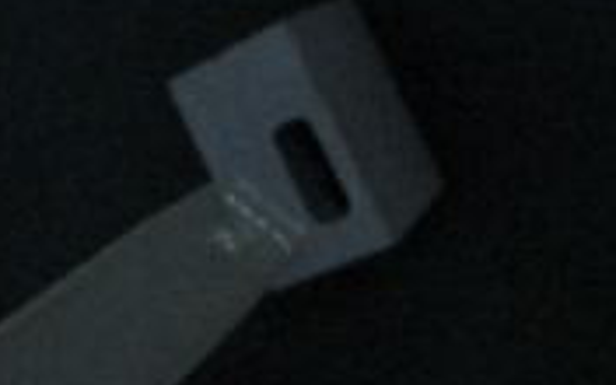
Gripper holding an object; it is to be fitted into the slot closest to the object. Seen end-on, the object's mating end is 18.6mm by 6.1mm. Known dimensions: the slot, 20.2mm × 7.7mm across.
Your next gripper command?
Tilt the object's back end 4° to the left and 4° toward the bottom of the picture, pivoting on its leading end. Roll it 27° clockwise, as seen from its back end. Move the object 2 mm to the right and 3 mm toward the top of the picture. Then slide it straight in.
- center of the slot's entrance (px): (311, 172)
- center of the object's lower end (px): (262, 212)
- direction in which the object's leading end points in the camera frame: [0.41, -0.23, 0.88]
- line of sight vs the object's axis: 20°
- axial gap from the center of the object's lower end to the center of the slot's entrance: 19 mm
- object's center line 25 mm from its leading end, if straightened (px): (206, 256)
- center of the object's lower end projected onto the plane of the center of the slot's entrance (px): (298, 184)
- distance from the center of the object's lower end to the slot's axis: 3 mm
